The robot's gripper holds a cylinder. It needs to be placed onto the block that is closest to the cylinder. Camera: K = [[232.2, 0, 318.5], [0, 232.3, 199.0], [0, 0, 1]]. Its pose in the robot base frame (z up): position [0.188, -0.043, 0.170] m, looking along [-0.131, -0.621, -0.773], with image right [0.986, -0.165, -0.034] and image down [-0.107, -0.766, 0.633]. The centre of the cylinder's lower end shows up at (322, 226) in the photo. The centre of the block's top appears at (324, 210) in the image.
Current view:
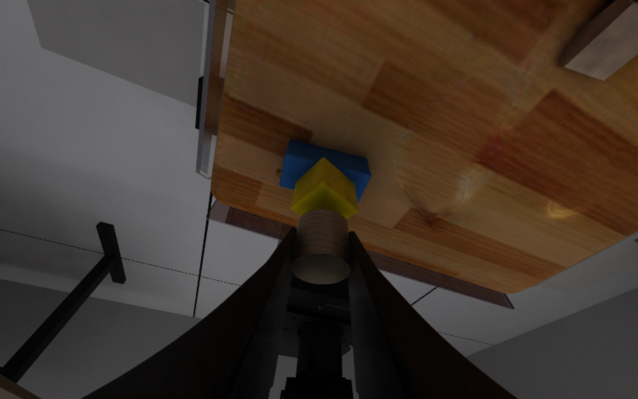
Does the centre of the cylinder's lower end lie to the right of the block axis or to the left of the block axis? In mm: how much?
1 mm left
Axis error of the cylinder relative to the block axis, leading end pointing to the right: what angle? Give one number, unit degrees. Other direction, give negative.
1
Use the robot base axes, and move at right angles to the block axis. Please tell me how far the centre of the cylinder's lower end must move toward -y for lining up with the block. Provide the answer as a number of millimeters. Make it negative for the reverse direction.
0
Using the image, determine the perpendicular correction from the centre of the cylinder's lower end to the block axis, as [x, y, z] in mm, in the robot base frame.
[0.7, -0.1, 0.0]
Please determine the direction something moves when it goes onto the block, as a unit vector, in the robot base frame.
[0.00, 0.00, -1.00]
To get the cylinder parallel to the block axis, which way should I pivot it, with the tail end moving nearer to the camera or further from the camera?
Nearer
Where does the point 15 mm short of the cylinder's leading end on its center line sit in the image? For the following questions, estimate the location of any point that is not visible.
(321, 247)
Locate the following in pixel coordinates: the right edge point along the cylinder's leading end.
(348, 227)
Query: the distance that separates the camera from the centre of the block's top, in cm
15.0 cm
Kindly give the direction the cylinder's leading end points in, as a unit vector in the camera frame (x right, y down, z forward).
[0.05, -0.69, 0.72]
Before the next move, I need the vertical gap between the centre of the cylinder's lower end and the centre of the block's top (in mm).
14
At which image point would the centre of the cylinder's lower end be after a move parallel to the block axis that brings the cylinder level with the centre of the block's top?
(323, 210)
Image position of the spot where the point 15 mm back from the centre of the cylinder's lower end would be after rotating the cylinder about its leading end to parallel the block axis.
(322, 246)
